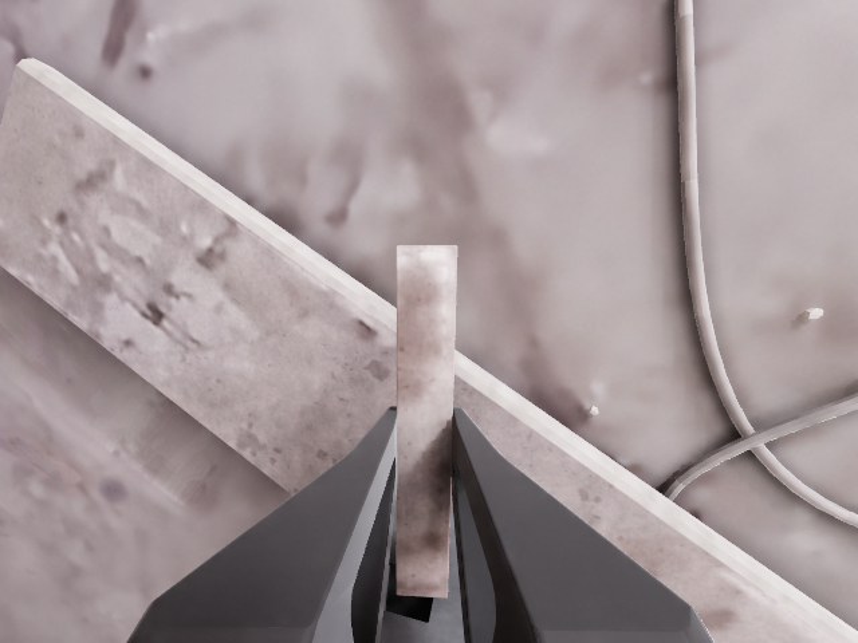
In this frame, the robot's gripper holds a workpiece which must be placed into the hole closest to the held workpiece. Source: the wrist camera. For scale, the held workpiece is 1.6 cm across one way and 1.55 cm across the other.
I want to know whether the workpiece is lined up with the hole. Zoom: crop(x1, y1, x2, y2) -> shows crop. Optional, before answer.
crop(280, 363, 560, 643)
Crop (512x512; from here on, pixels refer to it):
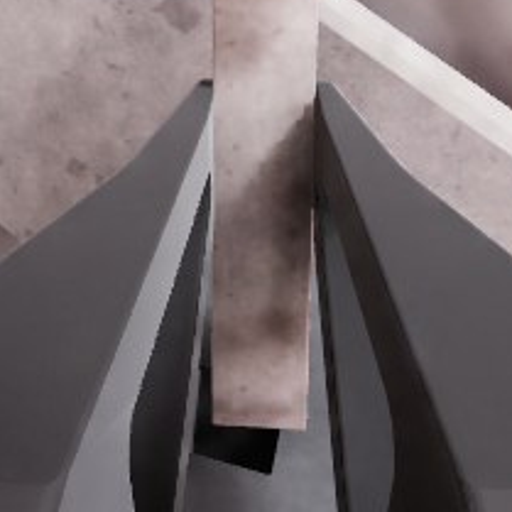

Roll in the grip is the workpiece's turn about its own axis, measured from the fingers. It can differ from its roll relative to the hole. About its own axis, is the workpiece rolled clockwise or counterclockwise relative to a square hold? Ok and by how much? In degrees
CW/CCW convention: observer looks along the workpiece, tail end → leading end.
clockwise, 2 deg

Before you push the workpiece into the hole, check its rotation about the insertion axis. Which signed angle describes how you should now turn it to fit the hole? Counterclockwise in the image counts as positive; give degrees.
-9°

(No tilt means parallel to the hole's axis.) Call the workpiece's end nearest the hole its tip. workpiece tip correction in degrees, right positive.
-6

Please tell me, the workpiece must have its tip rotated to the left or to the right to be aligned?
To the left.

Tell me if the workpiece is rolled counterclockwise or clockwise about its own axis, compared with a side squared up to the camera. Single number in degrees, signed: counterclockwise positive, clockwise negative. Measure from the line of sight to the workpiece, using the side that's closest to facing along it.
-2

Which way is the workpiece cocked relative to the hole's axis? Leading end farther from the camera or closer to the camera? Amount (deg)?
closer, 4 deg

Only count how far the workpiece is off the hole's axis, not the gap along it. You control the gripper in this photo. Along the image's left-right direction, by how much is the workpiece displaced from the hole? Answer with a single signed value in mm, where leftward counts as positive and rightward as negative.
-4.3 mm
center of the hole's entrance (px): (233, 416)
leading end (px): (261, 390)
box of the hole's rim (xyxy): [172, 365, 288, 475]
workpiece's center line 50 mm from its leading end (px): (265, 130)
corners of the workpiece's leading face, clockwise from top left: (221, 354), (305, 358), (306, 431), (211, 427)
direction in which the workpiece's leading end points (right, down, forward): [-0.02, 0.99, 0.17]
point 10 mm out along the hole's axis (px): (239, 371)

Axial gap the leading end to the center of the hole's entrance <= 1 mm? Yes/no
no
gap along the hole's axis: 6.4 mm
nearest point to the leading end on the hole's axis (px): (237, 388)
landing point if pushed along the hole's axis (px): (257, 418)
